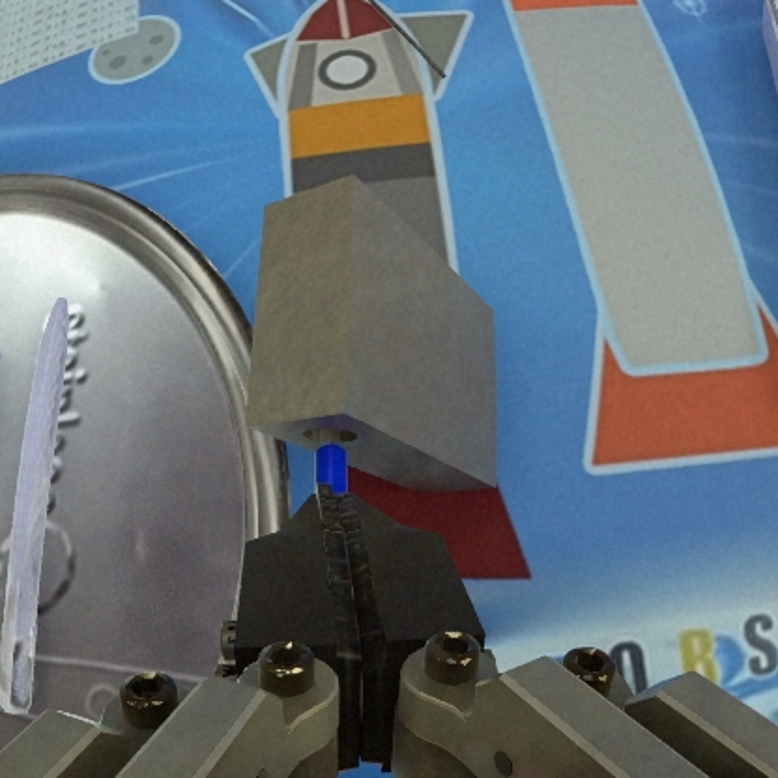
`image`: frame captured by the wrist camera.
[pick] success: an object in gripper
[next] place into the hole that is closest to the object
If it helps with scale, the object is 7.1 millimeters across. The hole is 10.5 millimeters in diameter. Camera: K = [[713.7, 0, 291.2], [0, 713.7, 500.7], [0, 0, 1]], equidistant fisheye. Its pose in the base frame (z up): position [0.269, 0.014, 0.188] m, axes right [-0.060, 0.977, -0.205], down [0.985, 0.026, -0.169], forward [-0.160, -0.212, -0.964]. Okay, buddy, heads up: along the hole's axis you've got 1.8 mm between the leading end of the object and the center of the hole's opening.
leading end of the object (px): x=330, y=447
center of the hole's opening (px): x=330, y=435
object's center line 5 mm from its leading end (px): x=330, y=471
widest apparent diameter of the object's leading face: 31 px
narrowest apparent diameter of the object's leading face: 12 px
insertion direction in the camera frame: [0.06, -0.99, 0.16]
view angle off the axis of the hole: 75°
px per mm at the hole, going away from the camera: 1.3
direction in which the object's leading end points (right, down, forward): [0.01, -0.94, 0.33]
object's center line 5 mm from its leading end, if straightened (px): x=329, y=472
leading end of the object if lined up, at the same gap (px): x=329, y=444
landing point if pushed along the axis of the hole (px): x=331, y=438
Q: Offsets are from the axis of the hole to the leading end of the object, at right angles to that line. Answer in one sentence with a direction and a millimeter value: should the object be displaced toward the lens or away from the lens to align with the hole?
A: It should be displaced 2.2 mm toward the lens.
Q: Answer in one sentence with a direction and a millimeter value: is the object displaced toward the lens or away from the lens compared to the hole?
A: It is displaced 2.2 mm away from the lens.
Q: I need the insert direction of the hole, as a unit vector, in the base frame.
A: [-1.00, 0.00, 0.00]
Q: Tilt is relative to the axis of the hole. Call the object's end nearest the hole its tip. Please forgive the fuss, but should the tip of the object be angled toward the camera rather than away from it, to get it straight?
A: Yes
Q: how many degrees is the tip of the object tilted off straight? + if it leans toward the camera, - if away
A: -10°
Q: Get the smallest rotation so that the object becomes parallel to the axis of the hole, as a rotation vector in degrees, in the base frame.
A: [0, 9, -5]
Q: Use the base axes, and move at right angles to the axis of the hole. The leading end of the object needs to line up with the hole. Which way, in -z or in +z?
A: +z
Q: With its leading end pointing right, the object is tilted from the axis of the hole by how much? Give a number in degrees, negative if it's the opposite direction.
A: -3
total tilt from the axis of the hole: 10°
